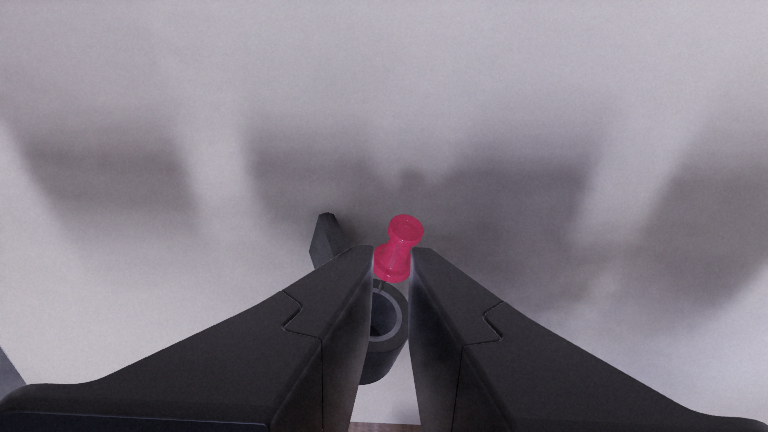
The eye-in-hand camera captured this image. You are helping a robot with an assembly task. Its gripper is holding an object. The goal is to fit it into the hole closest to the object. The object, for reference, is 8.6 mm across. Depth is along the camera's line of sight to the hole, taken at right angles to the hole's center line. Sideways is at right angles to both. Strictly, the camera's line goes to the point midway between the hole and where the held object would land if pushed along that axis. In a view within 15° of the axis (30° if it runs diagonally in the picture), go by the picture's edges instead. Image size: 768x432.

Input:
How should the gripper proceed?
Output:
Shift the object 4.5 mm away from the camera. Then guide it straight in.
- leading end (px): [378, 293]
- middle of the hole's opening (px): [372, 313]
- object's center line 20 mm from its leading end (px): [402, 237]
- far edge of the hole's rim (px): [380, 294]
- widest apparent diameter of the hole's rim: 51 px
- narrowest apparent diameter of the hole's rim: 43 px
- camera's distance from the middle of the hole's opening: 15.5 cm
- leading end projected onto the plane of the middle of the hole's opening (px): [363, 327]
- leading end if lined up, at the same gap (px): [387, 279]
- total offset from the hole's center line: 4.6 mm
